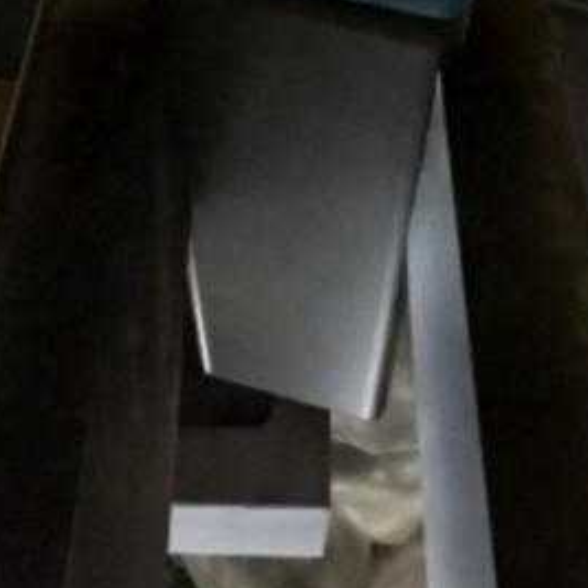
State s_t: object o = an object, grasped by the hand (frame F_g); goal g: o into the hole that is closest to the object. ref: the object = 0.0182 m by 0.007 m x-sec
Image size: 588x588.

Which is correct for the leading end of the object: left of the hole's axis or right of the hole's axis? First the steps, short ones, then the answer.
Leading end at (297, 367), hole at (175, 371)
Gap along the axis ≈ 24.2 mm
Pushed straight in, it lands at (296, 426)
Its miss has a component of 122.0 px right
Scale that way ≈ 8.46 px/mm
Offset = 122.0 / 8.46 = 14.4 mm
Answer: right
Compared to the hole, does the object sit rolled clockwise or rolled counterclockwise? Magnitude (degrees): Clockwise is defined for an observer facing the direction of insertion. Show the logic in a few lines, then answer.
Across its leading end, its midline runs from (209, 341) to (388, 393)
Matched to the hole, that would run from (205, 364) to (391, 369)
So it's rolled about 15° clockwise
Answer: clockwise, 15 degrees
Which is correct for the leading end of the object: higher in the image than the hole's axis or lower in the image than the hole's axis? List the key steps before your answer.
Leading end at (297, 367), hole at (175, 371)
Gap along the axis ≈ 24.2 mm
Pushed straight in, it lands at (296, 426)
Its miss has a component of 55.4 px down in the image
Scale that way ≈ 8.83 px/mm
Offset = 55.4 / 8.83 = 6.3 mm
Answer: lower
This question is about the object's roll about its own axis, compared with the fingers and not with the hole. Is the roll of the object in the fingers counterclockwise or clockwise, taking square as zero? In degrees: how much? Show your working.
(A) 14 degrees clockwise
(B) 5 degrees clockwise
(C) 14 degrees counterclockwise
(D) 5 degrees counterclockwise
Across its leading end, its midline runs from (209, 341) to (388, 393)
Square in the fingers, that would run from (205, 363) to (391, 370)
So it's rolled about 14° clockwise
Answer: A
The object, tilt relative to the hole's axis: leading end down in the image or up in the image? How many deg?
down, 5 degrees
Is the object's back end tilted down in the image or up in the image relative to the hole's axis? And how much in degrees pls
up, 5 degrees
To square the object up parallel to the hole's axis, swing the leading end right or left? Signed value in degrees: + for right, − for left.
0
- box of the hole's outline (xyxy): [71, 317, 274, 428]
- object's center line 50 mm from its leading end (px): (305, 65)
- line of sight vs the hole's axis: 16 degrees
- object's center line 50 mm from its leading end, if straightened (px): (302, 127)
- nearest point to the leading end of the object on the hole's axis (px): (154, 304)
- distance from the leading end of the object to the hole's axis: 15.7 mm
